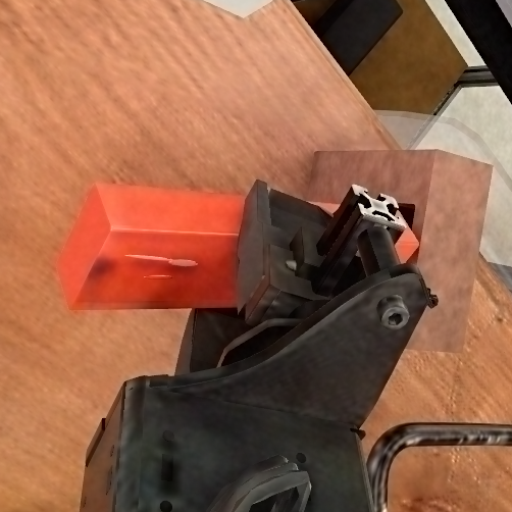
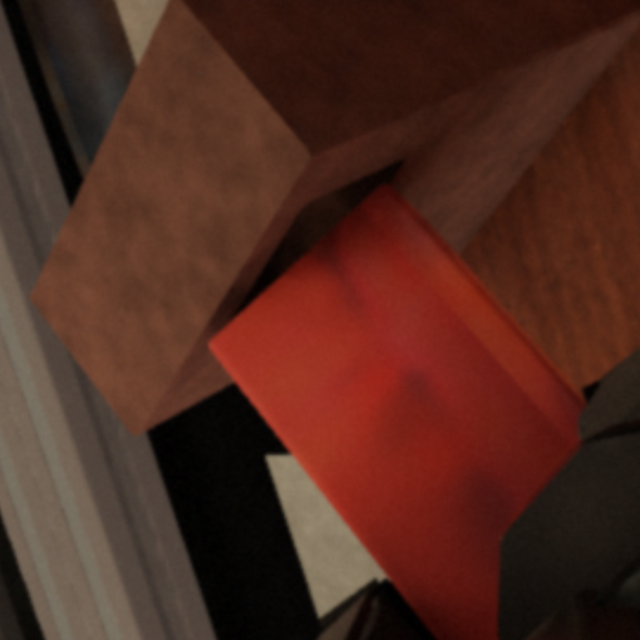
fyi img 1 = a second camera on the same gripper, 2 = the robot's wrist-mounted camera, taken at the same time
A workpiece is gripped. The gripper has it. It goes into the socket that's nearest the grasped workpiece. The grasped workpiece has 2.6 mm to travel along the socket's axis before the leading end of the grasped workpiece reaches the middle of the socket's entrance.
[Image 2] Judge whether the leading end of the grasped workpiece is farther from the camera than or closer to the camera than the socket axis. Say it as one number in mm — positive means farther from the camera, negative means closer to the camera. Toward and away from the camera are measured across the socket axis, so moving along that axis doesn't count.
-3
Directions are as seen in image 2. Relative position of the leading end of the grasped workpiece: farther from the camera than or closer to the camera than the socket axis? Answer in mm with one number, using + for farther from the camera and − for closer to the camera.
-3
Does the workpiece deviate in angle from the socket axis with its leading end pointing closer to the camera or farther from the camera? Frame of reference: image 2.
farther
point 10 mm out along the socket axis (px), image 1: x=362, y=248
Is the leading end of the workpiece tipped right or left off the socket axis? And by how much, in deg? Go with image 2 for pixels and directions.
1° right
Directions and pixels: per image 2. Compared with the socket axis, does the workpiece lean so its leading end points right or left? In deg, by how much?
1° right
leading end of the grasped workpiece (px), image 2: x=312, y=271
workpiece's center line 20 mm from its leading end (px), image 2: x=413, y=400
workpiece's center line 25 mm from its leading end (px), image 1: x=321, y=255
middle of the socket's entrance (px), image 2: x=305, y=257
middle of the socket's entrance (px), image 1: x=388, y=252
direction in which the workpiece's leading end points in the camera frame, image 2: [-0.60, -0.70, 0.39]
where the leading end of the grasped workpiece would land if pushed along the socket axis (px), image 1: x=392, y=259
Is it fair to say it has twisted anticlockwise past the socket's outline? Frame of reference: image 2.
No
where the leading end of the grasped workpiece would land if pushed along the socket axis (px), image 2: x=299, y=255
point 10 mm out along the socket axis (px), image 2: x=357, y=320
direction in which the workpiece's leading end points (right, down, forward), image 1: [0.75, 0.05, 0.66]
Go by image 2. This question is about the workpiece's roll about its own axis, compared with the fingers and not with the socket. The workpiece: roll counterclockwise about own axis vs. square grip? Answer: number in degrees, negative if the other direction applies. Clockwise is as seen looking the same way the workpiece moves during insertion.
-6
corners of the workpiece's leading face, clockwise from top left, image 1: x=399, y=208, x=423, y=244, x=371, y=306, x=351, y=270
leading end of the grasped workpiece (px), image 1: x=385, y=258
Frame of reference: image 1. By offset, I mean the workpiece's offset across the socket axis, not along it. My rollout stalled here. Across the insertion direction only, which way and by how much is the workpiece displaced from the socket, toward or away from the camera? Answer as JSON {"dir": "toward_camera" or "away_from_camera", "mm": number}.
{"dir": "toward_camera", "mm": 2}
